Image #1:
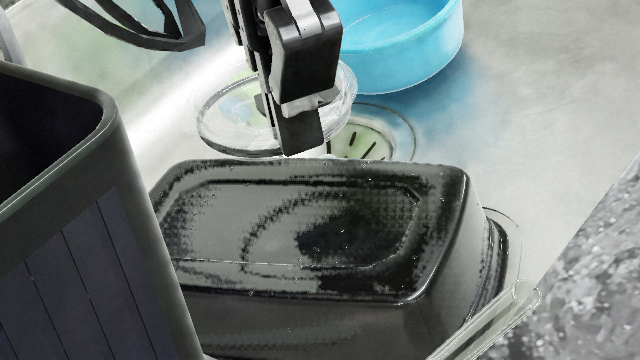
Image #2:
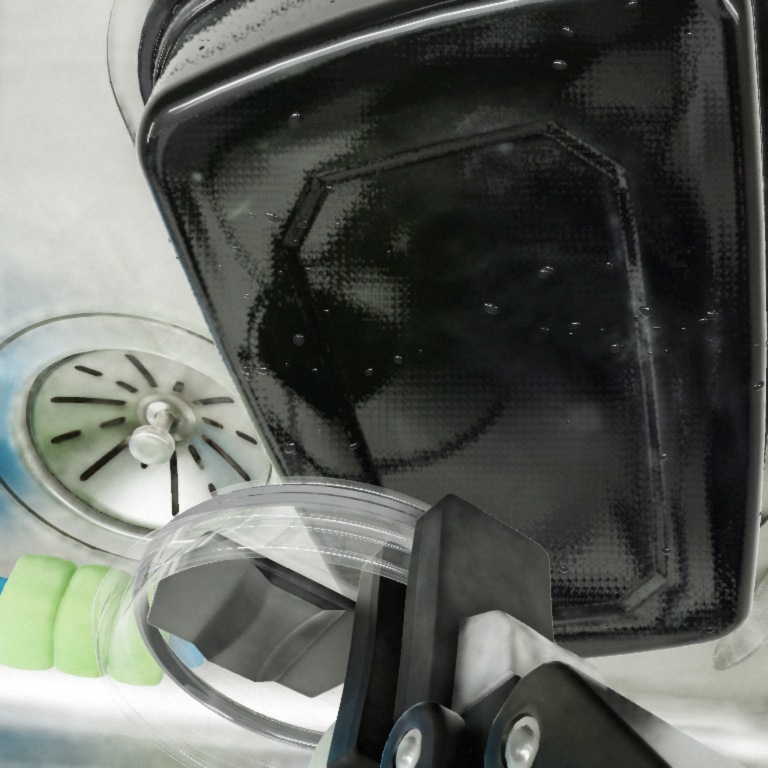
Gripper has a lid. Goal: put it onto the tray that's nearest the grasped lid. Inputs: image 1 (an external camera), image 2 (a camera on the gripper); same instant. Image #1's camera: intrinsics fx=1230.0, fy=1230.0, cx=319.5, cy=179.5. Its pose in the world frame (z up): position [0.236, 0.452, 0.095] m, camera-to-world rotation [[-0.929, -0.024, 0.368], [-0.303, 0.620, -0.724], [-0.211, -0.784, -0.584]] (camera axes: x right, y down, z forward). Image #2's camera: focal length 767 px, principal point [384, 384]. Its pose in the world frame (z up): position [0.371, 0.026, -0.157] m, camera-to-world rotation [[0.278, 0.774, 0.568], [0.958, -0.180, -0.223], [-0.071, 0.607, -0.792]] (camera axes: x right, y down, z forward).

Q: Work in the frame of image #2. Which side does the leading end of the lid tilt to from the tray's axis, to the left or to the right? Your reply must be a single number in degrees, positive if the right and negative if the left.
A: 4
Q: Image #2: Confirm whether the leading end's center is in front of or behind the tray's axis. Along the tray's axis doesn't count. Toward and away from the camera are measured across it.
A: Behind
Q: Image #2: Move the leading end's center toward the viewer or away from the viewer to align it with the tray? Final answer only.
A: Toward
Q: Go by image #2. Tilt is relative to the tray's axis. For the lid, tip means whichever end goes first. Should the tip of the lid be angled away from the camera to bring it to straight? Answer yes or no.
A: no
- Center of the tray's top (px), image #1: [282, 220]
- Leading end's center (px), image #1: [275, 118]
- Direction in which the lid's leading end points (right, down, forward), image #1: [0.15, 0.82, 0.56]
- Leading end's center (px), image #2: [336, 620]
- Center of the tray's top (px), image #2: [504, 438]
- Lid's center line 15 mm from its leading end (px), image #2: [322, 686]
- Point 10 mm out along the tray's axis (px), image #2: [507, 468]
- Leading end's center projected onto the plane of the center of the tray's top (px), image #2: [355, 489]
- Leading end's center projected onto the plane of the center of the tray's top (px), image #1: [291, 174]
